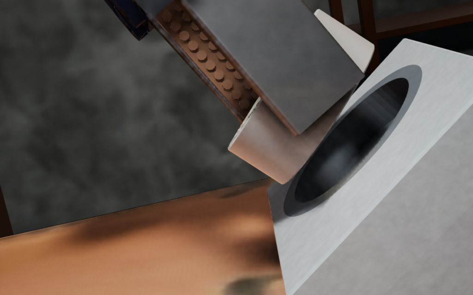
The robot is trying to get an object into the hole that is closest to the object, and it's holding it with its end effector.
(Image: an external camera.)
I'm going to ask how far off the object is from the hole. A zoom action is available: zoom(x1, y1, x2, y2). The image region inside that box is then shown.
zoom(223, 45, 473, 295)
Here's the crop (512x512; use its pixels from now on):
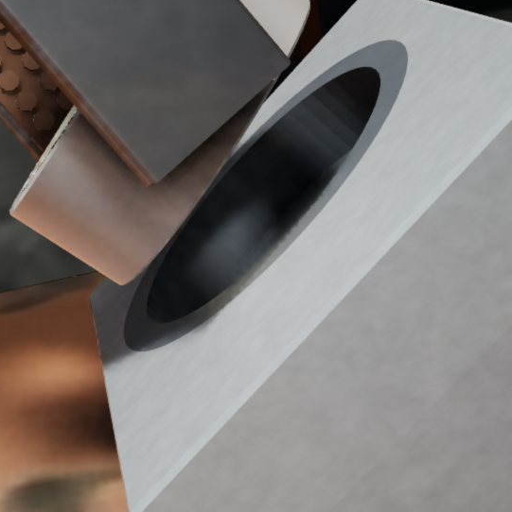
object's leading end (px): (213, 143)
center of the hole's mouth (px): (258, 193)
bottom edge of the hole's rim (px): (148, 316)
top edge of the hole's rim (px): (372, 67)
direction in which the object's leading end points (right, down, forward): [0.84, 0.54, 0.03]
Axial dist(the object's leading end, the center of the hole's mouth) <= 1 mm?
no
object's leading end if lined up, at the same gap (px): (200, 142)
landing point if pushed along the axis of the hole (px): (273, 195)
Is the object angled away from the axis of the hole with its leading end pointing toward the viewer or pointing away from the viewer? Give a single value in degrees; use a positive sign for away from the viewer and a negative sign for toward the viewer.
-6
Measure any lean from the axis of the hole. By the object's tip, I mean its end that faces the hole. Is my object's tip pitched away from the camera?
No.
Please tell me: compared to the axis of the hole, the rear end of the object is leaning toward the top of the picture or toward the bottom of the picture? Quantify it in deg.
down, 8°
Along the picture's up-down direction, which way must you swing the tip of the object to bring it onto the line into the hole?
Downward
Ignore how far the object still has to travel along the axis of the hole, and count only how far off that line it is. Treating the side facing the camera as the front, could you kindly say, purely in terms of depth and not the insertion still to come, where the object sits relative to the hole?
In front of it
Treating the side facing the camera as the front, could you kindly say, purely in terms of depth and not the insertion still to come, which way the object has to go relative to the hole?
Toward the back
